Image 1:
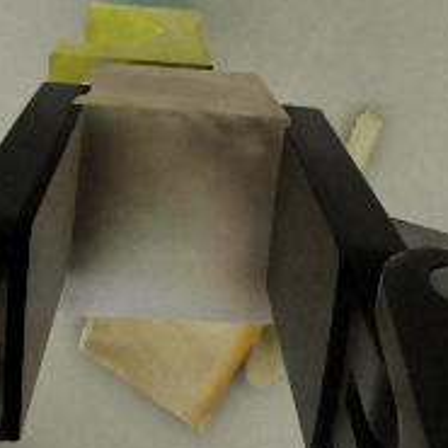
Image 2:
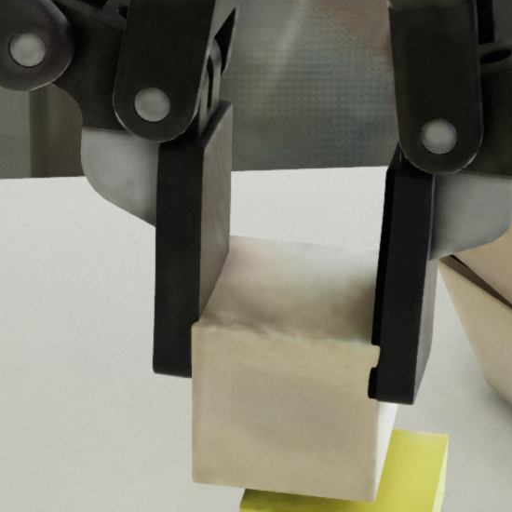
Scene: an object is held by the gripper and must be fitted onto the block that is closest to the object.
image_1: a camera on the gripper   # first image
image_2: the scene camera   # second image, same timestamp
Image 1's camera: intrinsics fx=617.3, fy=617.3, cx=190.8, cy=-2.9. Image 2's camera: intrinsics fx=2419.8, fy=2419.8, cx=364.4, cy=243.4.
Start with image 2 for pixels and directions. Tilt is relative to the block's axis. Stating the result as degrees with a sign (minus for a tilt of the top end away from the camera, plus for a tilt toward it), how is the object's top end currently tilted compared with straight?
+4°

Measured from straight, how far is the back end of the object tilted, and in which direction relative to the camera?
4°, toward the camera

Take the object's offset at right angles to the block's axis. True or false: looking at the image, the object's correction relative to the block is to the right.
True

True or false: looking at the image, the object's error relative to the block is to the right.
False
